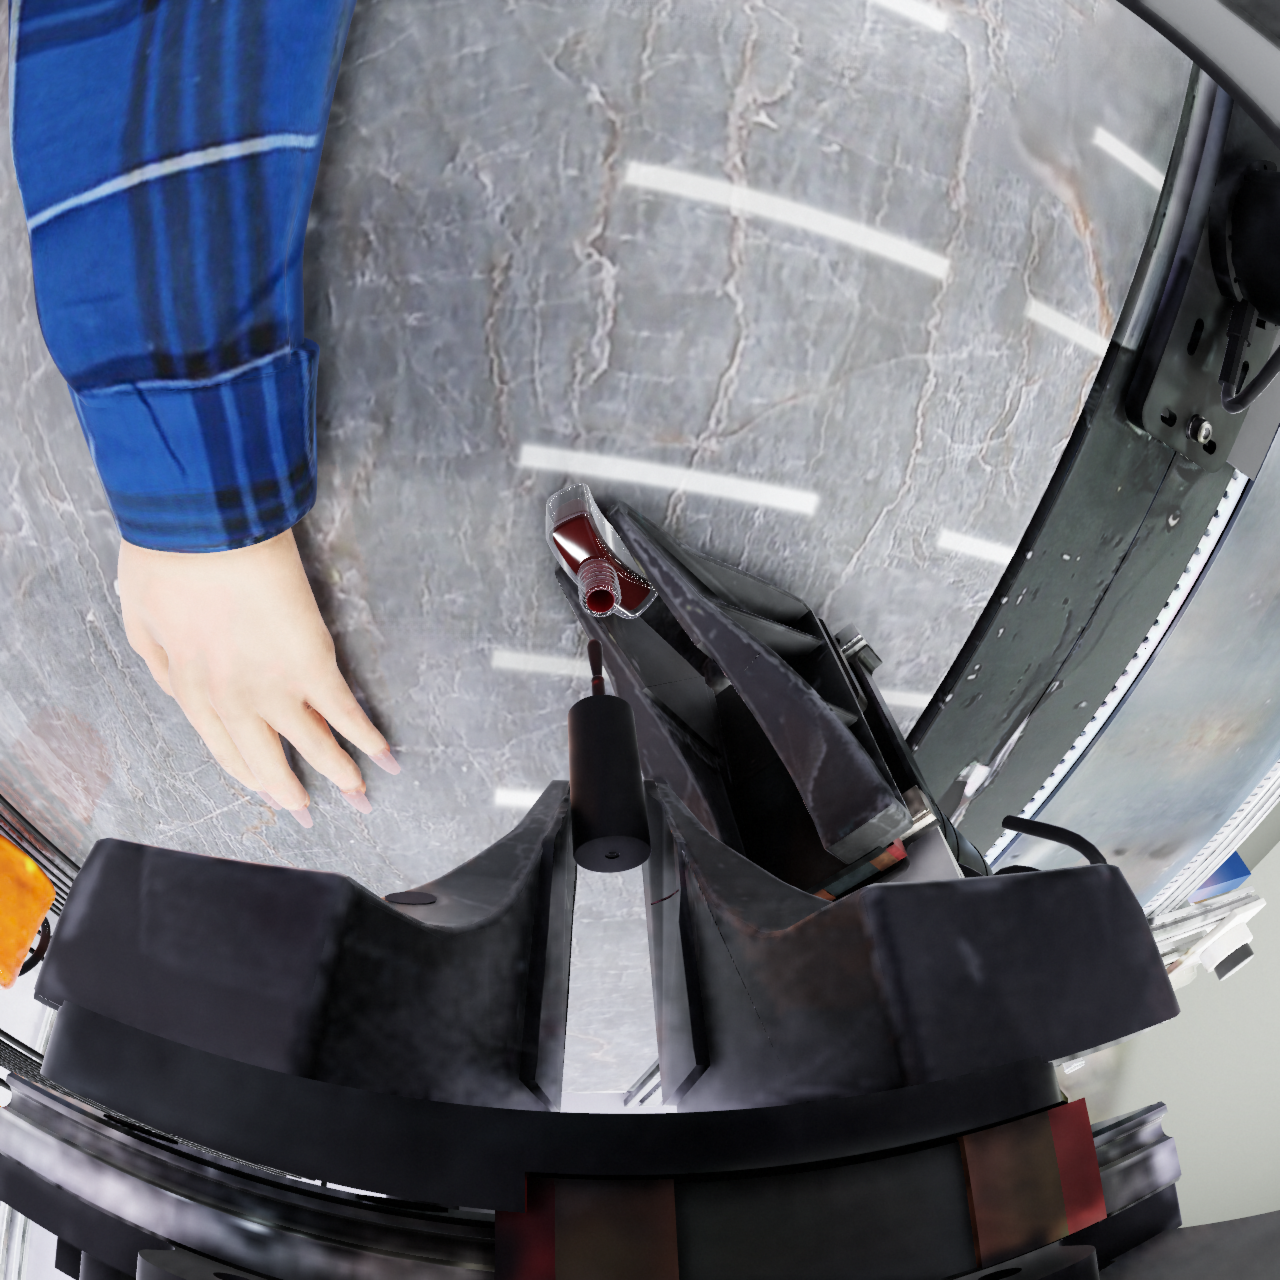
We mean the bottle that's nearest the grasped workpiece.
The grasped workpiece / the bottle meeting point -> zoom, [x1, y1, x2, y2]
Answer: [460, 560, 670, 770]
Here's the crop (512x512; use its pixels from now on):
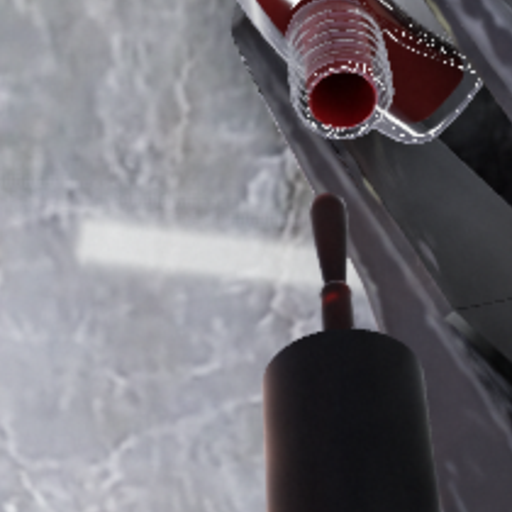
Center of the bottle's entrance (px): [342, 100]
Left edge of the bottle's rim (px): [310, 102]
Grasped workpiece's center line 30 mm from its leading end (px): [344, 424]
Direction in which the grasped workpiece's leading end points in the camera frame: [-0.10, -0.66, 0.74]
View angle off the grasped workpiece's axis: 42.1°
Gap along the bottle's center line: 19.5 mm
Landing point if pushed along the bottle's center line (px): [321, 102]
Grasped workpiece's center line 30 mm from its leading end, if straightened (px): [340, 401]
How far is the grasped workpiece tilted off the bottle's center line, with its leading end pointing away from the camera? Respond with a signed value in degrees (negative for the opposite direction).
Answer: -5.8
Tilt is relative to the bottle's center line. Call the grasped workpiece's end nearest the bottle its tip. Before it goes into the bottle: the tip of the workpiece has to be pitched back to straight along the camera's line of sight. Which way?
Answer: Away from the lens
